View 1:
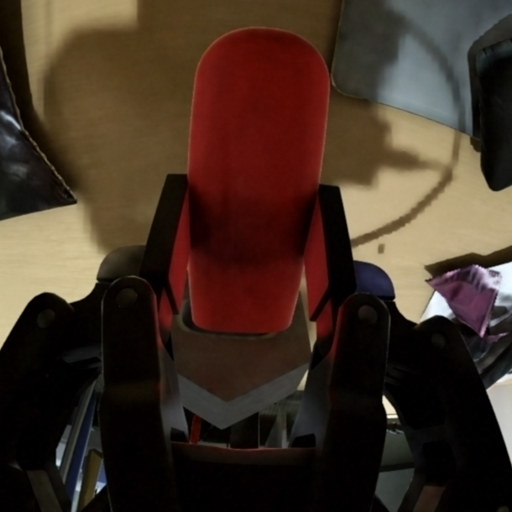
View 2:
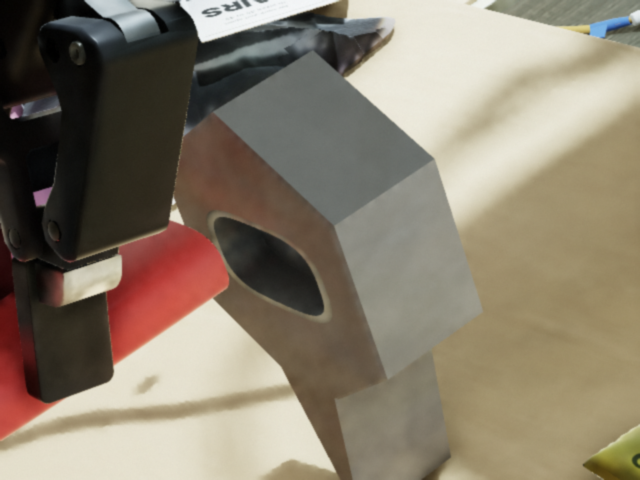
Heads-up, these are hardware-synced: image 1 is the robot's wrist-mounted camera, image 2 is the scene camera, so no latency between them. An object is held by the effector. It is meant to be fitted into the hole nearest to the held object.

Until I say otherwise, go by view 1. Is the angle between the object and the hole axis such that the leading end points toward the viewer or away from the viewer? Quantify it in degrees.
Away, 1°
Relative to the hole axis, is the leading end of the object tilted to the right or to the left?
Right
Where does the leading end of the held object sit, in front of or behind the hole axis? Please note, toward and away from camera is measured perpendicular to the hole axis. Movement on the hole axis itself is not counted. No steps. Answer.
In front
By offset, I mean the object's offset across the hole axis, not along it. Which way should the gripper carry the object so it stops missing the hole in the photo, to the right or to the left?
It should carry it to the left.
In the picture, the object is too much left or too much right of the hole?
Too much right
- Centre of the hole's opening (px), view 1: [228, 315]
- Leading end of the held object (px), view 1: [241, 315]
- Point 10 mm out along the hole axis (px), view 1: [230, 302]
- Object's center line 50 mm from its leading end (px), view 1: [249, 212]
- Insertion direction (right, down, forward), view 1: [-0.15, 0.68, 0.72]
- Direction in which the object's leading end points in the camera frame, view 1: [-0.08, 0.68, 0.73]
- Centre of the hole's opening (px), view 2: [267, 265]
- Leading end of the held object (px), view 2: [178, 248]
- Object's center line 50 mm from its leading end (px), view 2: [31, 350]
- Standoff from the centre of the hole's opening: 21 mm
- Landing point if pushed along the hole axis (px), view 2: [239, 209]
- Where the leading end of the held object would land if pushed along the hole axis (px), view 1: [236, 343]
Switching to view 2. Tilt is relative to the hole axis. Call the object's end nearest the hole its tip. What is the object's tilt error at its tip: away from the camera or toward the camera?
The tip is off by 4° away from the camera.
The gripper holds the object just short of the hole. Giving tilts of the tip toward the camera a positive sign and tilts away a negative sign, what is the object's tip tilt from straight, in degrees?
-4°
